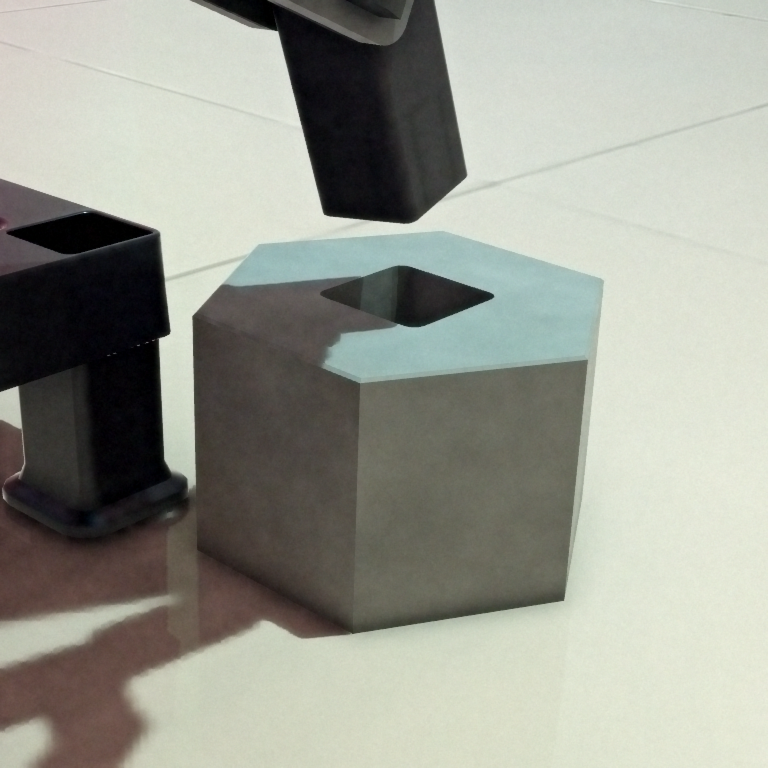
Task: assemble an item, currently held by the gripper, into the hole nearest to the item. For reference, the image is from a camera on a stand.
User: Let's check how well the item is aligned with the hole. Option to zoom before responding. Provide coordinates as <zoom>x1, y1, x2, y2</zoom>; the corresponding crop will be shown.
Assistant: <zoom>250, 0, 720, 470</zoom>
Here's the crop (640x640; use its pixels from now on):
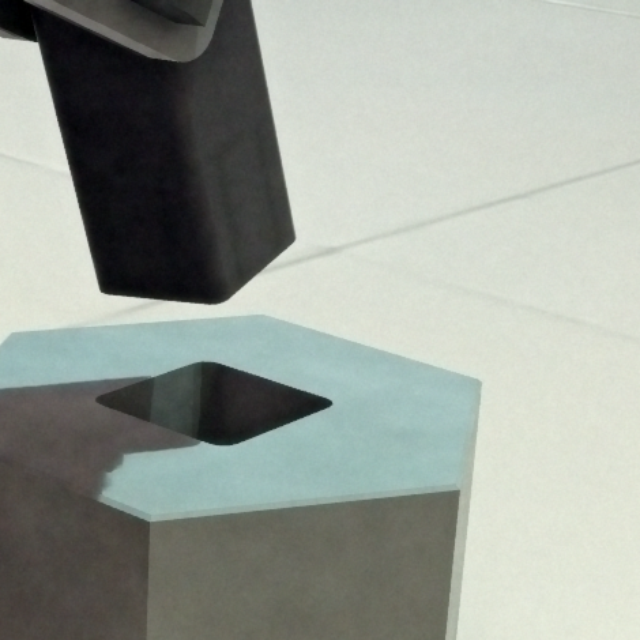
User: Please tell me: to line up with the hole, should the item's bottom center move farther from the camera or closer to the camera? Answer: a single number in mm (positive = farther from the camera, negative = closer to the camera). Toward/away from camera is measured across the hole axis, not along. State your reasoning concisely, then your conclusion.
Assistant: Bottom at [198, 265], hole at [214, 401]
Gap along the axis ≈ 21.2 mm
Pushed straight in, it lands at [192, 409]
Its miss has a component of 8.7 px closer to the camera
Scale that way ≈ 2.47 px/mm
Offset = 8.7 / 2.47 = 3.5 mm
Answer: 3.5
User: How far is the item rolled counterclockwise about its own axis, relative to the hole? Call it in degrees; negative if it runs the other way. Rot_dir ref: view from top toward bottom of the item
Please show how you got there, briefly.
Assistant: Across its bottom, its midline runs from [136, 260] to [263, 271]
Matched to the hole, that would run from [142, 255] to [257, 275]
So it's rolled about 8° counterclockwise
Answer: 8
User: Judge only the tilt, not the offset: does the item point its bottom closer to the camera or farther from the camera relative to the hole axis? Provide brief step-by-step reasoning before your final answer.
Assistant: If it were straight, the item would be seen about 73° from end-on
It's seen about 66° from end-on
Its top leans 73 - 66 = 7° closer to the camera, so its bottom points farther from the camera
Answer: farther
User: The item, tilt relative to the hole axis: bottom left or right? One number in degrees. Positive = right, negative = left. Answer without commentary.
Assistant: 13
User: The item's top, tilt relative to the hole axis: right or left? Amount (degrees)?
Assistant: left, 13°
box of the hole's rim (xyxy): [87, 358, 340, 449]
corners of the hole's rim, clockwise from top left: [87, 399], [205, 358], [340, 402], [224, 449]
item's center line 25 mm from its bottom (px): [161, 94]
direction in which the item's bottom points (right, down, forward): [0.20, 0.84, 0.51]
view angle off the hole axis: 69°
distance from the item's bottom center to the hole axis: 4.6 mm
